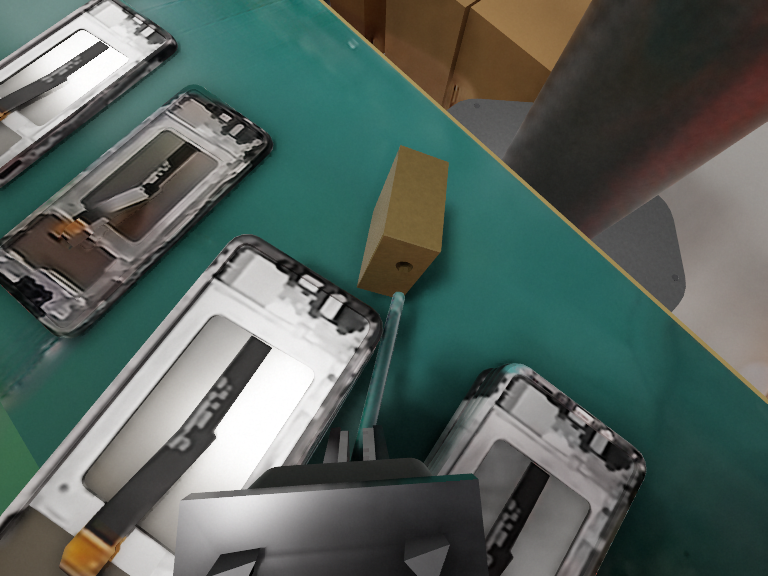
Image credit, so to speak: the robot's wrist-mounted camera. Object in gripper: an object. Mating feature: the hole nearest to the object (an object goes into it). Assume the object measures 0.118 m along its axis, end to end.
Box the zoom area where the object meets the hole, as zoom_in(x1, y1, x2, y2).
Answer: zoom_in(320, 240, 460, 380)
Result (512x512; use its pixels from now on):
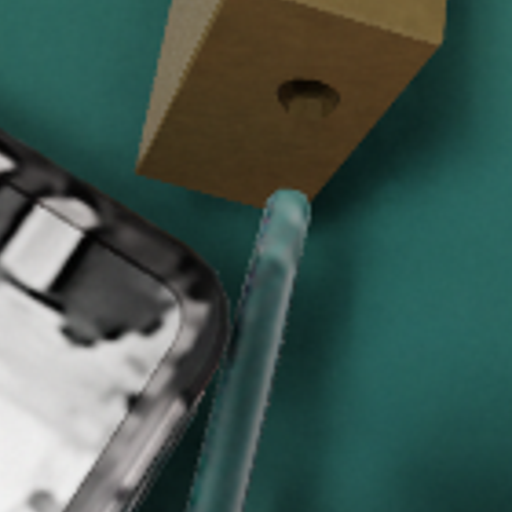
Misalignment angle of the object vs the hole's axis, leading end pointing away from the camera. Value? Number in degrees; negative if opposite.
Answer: -6
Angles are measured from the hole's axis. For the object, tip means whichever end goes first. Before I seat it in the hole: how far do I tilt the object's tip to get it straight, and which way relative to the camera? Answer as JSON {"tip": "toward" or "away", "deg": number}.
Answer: {"tip": "away", "deg": 6}
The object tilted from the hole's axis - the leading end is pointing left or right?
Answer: Right
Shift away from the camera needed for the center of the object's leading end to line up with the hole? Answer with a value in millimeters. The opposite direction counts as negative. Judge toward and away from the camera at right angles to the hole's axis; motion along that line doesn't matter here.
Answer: -10
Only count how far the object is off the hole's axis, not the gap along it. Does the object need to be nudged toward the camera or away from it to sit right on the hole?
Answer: Toward it
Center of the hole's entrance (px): (308, 99)
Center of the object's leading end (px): (292, 198)
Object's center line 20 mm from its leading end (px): (254, 353)
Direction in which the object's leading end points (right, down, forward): [0.24, -0.89, 0.38]
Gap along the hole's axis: 8 mm
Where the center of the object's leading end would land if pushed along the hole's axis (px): (300, 140)
